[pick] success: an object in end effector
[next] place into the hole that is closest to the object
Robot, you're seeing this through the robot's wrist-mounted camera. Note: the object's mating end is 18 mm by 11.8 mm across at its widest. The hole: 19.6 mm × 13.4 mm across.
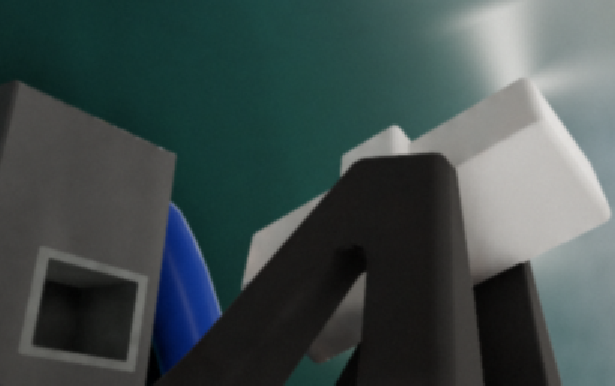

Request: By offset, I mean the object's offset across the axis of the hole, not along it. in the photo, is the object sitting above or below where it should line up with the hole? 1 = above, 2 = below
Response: 2
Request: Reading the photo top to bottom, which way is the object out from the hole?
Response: Toward the bottom
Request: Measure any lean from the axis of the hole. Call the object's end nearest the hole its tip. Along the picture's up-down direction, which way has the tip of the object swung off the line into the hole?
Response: Downward
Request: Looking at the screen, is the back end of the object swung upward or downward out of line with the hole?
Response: upward
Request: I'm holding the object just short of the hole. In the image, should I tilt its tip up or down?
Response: Up
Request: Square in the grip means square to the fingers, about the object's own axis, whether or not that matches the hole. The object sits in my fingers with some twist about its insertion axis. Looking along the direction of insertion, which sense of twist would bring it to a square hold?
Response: Counterclockwise
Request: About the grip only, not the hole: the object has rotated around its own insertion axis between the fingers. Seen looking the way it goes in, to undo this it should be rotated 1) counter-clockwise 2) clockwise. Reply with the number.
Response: 1
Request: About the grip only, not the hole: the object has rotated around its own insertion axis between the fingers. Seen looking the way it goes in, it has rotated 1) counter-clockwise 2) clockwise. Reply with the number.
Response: 2
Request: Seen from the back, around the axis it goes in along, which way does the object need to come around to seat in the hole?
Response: Counterclockwise
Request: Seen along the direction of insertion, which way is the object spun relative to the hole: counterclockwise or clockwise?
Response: It's spun clockwise.
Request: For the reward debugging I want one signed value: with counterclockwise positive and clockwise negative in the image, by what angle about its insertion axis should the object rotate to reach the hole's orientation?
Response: 31°
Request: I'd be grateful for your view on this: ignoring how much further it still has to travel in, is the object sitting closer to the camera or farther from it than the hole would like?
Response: farther
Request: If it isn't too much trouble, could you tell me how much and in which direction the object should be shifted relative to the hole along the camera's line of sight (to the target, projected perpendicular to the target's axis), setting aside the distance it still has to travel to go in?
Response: 7.2 mm toward the camera
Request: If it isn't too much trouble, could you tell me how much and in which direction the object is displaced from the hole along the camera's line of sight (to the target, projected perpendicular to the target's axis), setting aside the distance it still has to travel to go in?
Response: 7.2 mm away from the camera
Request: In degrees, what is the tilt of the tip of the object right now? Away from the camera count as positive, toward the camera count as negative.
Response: -5°
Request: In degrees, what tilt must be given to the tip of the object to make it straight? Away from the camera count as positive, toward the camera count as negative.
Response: +5°
